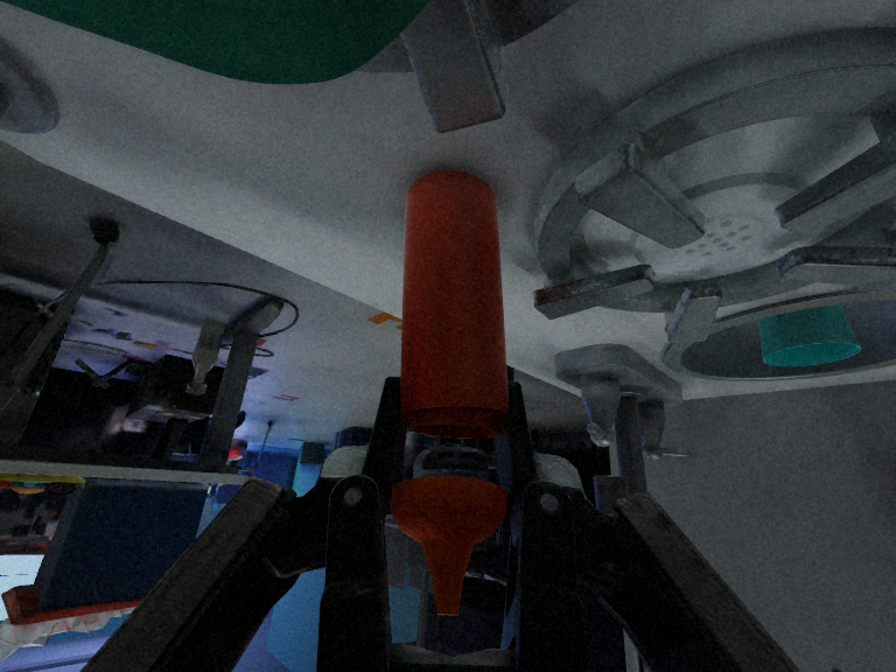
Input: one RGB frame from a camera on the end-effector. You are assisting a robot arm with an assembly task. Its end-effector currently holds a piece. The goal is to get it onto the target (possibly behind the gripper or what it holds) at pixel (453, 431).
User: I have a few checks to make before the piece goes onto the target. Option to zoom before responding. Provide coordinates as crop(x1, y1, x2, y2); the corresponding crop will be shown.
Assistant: crop(320, 372, 620, 672)
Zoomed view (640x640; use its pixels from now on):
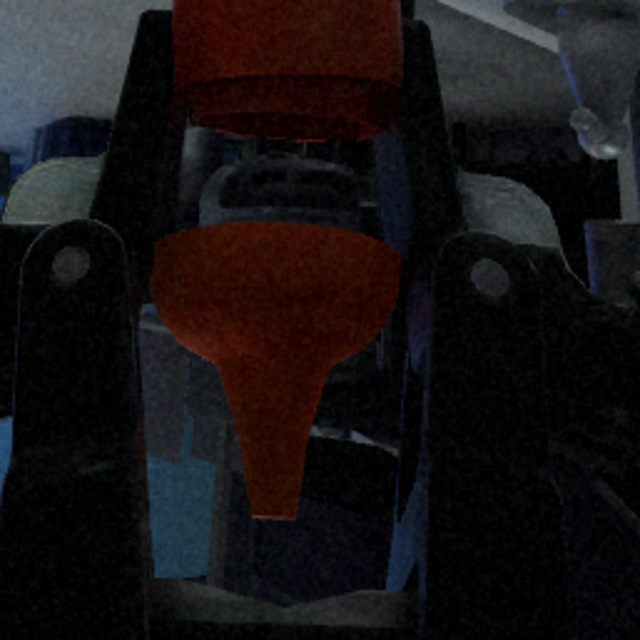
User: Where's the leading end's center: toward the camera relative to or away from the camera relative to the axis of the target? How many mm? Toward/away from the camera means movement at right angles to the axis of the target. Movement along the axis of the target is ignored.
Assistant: Can't tell exactly from this view: probably between 8 mm toward and 3 mm away. A closer look or another angle would help.
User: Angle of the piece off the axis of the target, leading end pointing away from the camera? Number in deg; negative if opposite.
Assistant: 16
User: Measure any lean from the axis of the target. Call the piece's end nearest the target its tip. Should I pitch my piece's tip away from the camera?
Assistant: No.
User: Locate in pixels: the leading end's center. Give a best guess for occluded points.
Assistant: [274, 259]
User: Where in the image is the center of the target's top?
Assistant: [285, 126]
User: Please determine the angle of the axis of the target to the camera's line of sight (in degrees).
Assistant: 82°
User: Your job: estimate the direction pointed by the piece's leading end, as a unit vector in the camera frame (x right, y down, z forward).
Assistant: [0.05, -0.80, 0.60]
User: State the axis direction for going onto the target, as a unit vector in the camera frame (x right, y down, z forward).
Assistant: [0.06, -0.93, 0.36]
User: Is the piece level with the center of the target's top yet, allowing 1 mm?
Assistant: No
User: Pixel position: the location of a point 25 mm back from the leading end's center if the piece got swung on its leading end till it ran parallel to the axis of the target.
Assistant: [262, 471]
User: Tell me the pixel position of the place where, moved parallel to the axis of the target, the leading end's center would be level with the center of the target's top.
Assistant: [281, 126]
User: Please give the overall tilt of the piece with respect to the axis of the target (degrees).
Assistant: 16°
